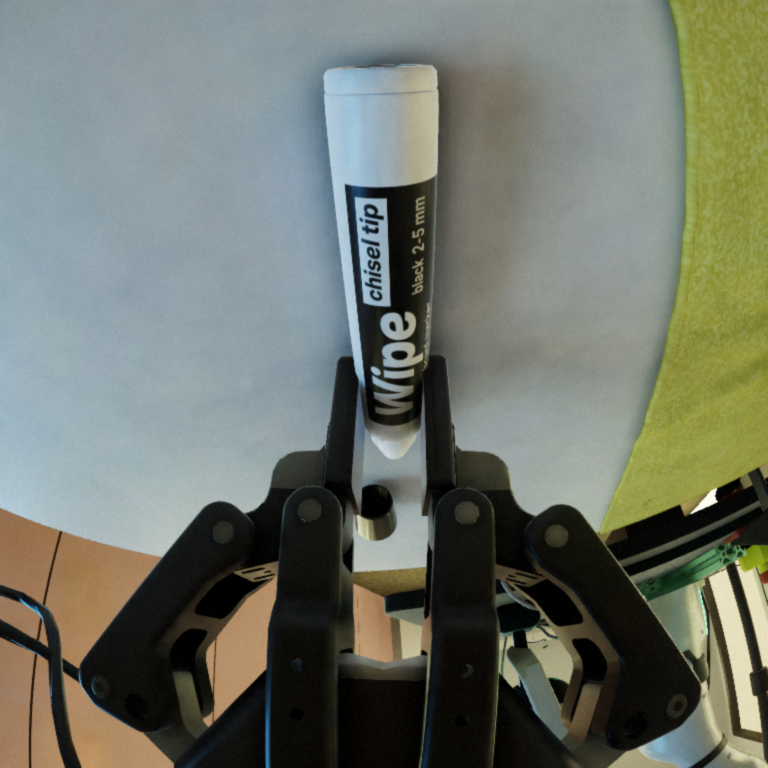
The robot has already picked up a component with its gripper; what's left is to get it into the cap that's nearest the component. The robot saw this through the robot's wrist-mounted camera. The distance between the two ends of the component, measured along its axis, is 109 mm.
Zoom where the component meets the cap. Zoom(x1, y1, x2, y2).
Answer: zoom(300, 310, 560, 570)
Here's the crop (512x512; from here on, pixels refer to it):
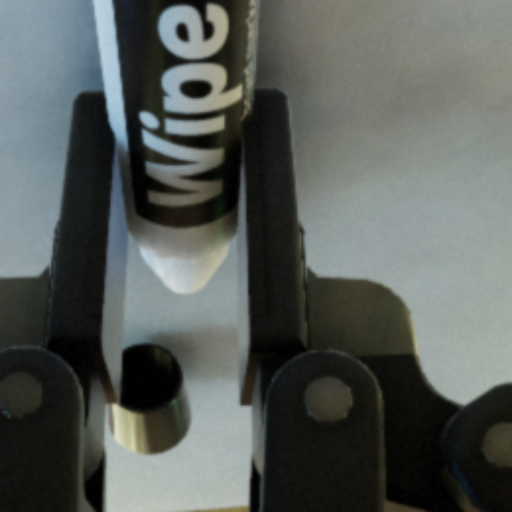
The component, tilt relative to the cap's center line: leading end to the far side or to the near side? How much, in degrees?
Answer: far side, 0.4 deg
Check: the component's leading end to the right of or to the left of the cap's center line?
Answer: right
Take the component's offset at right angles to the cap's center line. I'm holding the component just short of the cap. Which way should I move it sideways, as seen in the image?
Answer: Left.
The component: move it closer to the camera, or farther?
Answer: Closer
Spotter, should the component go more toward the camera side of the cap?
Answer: Yes
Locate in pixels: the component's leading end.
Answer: (185, 273)
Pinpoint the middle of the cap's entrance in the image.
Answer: (144, 376)
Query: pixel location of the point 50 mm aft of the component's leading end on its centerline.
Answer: (178, 49)
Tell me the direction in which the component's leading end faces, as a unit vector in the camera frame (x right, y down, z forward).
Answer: [0.04, 0.66, 0.75]
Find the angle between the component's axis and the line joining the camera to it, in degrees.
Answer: 32.0 deg
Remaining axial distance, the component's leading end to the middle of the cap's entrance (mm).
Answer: 37.5 mm
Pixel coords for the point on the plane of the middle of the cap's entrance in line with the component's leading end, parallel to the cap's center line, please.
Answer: (187, 368)
